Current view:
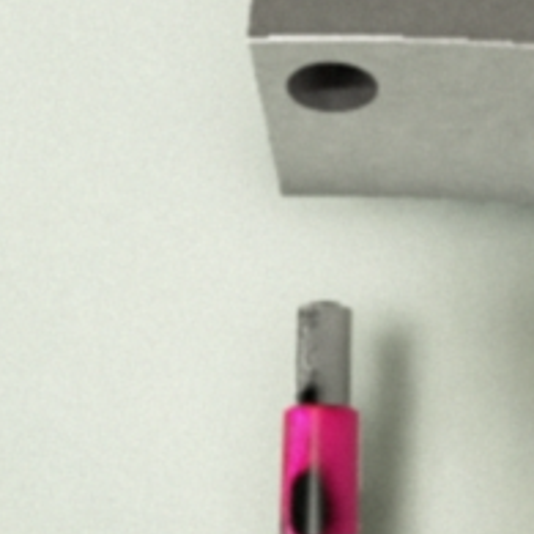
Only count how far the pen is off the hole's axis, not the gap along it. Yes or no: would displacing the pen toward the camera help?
No
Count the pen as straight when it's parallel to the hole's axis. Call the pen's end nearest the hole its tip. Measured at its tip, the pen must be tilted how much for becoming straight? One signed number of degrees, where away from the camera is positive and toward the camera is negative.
+8.2°
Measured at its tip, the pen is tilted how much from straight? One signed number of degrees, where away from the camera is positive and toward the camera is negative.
-8.2°
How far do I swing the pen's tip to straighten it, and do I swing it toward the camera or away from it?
8.2°, away from the camera
